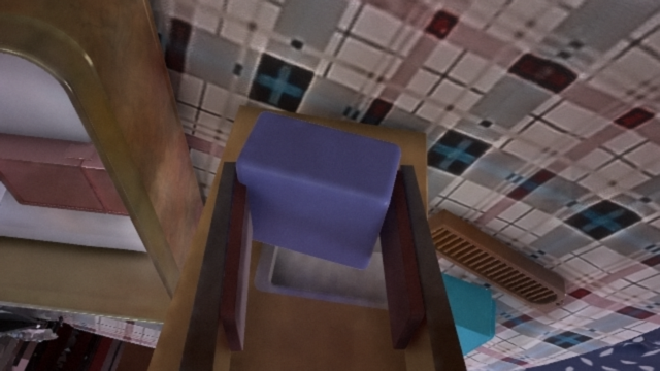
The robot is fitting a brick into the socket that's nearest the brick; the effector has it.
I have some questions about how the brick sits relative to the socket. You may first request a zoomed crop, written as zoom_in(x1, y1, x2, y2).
zoom_in(160, 40, 480, 360)
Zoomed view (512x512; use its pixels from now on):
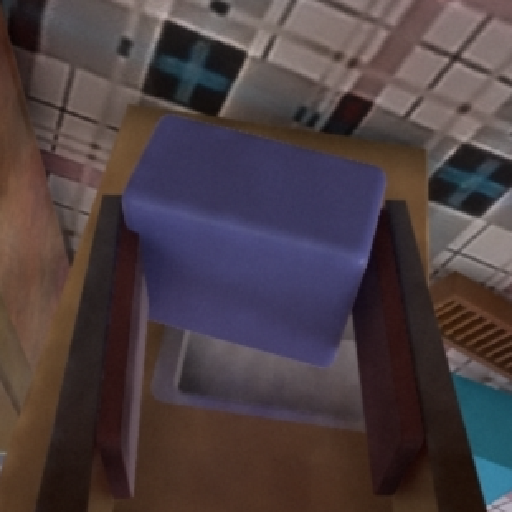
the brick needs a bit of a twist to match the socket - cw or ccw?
ccw
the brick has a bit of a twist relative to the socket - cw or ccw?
cw
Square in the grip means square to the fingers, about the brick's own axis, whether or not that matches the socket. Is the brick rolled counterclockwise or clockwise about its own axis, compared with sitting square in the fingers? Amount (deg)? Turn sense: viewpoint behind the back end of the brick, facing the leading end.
17° clockwise
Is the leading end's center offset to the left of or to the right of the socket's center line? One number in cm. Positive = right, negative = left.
-0.9
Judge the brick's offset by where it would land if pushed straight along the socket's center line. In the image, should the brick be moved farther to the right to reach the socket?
Yes
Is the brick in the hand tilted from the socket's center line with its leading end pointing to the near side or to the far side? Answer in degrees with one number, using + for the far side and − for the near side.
3
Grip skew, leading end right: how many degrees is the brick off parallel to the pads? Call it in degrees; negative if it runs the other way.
0
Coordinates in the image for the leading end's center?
[246, 304]
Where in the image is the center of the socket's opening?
[283, 354]
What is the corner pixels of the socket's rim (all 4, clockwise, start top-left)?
[193, 291], [385, 320], [383, 423], [171, 391]
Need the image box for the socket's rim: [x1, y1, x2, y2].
[171, 291, 385, 423]
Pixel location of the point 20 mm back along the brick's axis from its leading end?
[251, 249]
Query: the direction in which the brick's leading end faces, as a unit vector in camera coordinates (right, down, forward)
[-0.07, 0.56, 0.82]
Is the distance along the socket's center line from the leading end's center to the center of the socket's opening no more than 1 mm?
No
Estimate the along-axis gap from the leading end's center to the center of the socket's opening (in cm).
1.8
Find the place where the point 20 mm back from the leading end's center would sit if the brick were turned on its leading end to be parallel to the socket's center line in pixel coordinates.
[253, 244]
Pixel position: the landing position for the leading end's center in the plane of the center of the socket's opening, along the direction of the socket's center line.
[241, 348]
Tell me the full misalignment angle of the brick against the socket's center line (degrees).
3
